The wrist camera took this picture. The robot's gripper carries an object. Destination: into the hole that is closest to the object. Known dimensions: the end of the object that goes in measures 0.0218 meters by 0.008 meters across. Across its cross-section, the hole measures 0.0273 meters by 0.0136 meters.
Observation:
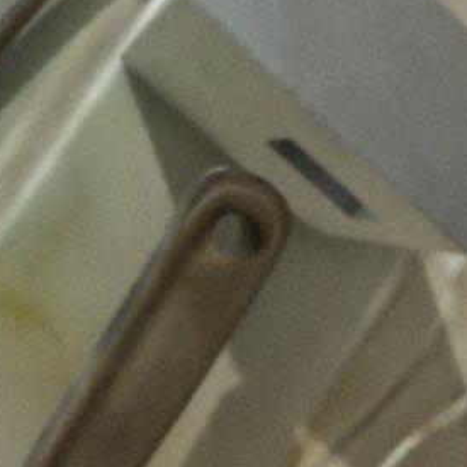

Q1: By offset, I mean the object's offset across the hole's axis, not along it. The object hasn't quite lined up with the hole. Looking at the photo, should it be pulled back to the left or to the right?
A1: It should be pulled back to the right.
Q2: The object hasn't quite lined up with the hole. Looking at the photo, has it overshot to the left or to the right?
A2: It has overshot to the left.
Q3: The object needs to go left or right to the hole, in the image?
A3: Right
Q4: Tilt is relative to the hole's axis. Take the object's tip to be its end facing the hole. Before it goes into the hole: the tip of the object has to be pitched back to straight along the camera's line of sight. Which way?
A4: Away from the lens
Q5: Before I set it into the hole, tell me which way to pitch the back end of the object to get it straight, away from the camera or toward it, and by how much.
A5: Toward the camera by 2.6°
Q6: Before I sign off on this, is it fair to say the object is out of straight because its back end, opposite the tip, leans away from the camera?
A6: Yes
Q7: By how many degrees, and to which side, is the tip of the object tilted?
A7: 5.6° to the left
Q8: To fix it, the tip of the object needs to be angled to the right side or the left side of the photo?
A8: It needs to be angled to the right side.
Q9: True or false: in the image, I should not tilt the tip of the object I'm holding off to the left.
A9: True
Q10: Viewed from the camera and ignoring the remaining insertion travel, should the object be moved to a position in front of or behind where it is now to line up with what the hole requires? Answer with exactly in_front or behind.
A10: behind
